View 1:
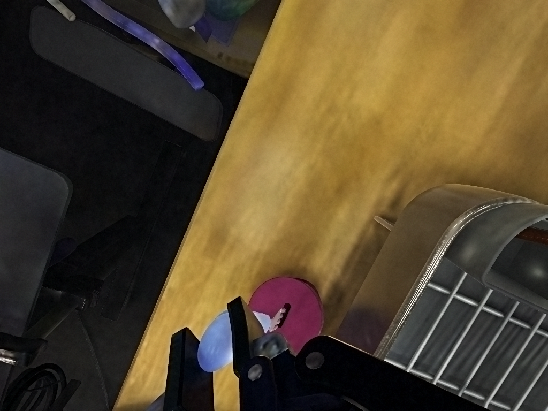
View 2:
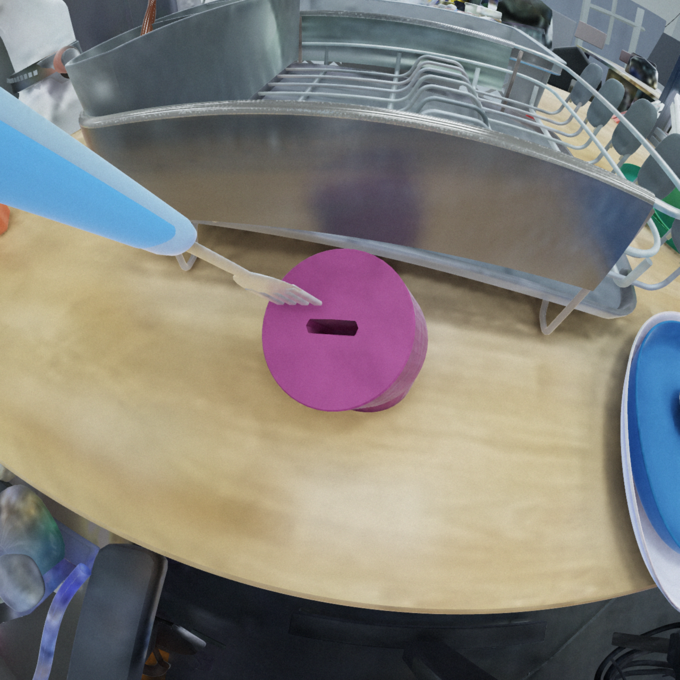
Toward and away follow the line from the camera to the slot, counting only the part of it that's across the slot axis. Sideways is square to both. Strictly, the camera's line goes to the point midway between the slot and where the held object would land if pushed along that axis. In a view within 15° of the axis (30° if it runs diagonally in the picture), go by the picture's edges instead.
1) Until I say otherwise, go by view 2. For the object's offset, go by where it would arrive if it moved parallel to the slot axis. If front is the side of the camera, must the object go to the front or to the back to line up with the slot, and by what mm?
To the front, 1 mm.
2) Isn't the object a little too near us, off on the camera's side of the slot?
No
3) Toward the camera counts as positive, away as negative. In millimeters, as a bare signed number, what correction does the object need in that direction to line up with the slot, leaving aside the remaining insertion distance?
1
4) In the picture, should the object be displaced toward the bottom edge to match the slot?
Yes
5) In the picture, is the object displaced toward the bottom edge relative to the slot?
No
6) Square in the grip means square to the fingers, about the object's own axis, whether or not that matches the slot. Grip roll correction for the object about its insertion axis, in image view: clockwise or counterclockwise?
clockwise
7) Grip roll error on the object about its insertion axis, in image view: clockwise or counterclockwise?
counterclockwise
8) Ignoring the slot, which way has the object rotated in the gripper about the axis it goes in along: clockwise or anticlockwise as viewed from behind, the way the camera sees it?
anticlockwise
